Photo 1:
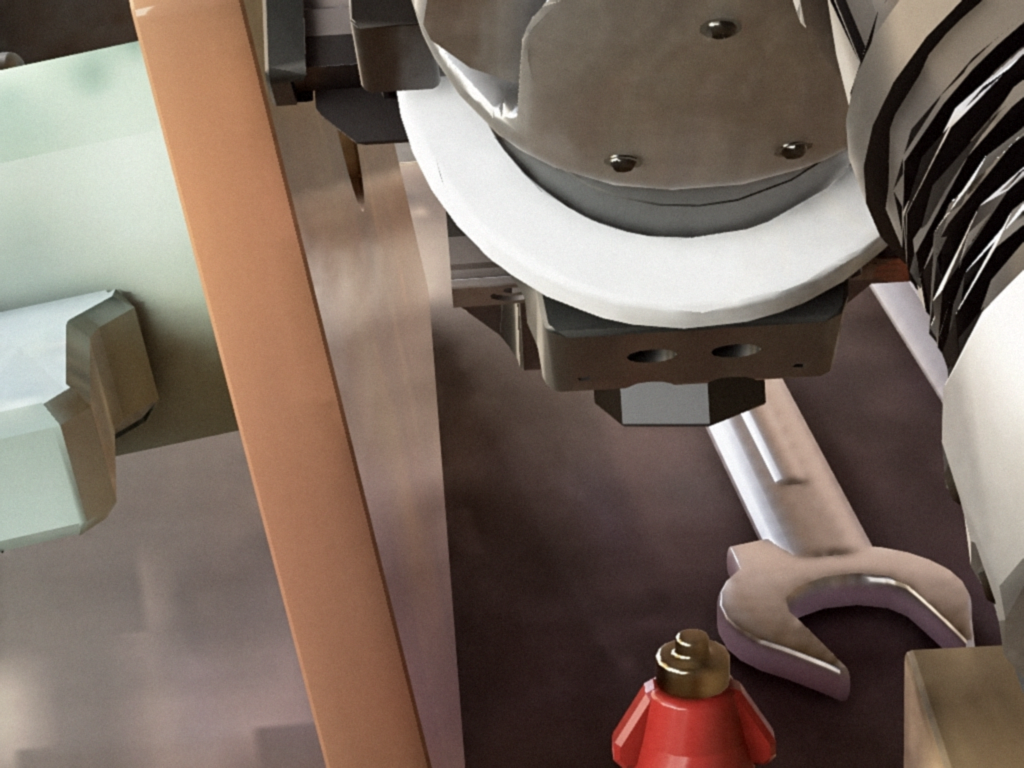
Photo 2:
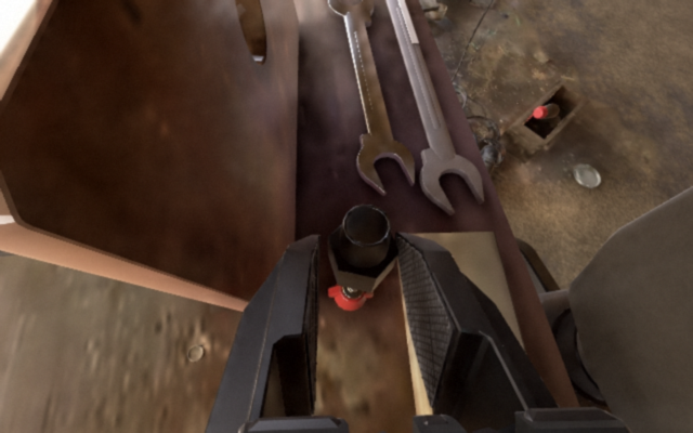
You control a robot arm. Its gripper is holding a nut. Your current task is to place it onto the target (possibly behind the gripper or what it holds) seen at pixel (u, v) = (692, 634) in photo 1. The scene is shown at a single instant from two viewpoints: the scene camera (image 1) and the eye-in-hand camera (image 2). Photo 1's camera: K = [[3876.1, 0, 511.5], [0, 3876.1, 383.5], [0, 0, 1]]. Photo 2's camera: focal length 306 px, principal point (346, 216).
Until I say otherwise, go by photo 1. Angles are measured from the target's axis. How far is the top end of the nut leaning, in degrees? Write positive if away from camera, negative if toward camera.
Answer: +7°
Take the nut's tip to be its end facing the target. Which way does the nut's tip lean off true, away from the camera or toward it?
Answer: Toward
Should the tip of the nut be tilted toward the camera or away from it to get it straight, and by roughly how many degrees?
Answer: Away from the camera, 7°
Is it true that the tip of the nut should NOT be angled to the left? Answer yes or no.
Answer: no
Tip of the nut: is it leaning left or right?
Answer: Right.
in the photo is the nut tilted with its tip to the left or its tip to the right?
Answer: right
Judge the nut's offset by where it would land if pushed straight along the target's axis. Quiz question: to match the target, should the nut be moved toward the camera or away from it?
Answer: Toward it
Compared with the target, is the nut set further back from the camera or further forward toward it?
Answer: Further back
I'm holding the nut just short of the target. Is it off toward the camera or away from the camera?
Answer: It's off away from the camera.
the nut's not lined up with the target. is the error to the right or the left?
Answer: to the left
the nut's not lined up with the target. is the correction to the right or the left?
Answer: to the right
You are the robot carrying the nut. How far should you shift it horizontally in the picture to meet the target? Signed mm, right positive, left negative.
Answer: +1 mm
